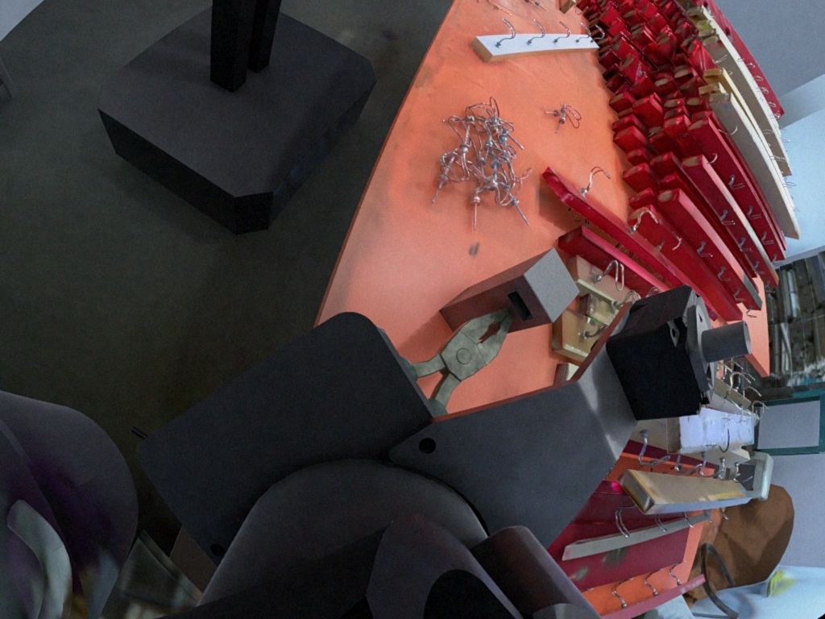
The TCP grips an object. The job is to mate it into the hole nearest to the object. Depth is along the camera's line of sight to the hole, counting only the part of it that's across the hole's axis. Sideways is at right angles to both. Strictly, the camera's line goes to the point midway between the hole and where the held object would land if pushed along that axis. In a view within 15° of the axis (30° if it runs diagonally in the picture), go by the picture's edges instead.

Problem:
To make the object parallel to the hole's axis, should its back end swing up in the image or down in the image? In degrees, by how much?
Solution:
0°

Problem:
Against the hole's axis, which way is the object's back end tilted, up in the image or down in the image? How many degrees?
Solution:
0°

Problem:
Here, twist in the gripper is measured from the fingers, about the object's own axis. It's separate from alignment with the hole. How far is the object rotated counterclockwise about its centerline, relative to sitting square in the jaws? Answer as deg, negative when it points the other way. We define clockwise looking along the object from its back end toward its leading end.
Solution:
7

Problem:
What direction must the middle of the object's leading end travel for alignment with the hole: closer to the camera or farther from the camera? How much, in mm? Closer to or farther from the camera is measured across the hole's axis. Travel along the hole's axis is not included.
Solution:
12 mm closer

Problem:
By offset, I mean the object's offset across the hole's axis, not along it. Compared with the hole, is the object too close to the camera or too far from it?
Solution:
Too far

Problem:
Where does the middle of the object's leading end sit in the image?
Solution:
(507, 314)

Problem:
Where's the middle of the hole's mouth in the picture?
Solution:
(520, 306)

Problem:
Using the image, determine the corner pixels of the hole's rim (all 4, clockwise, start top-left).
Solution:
(506, 294), (516, 290), (534, 318), (523, 321)

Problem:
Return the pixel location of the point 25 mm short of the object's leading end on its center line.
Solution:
(481, 338)

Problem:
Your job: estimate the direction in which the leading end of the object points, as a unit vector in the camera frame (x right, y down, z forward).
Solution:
[0.72, -0.52, 0.45]

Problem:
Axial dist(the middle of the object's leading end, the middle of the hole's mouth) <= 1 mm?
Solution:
yes

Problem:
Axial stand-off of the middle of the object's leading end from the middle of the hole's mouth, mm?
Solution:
1 mm

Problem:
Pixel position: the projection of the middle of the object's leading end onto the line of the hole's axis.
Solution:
(519, 307)

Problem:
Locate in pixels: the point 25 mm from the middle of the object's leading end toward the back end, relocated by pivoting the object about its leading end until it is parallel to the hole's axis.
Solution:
(481, 338)

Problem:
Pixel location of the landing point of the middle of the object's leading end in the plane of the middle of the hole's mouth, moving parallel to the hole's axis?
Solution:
(508, 313)
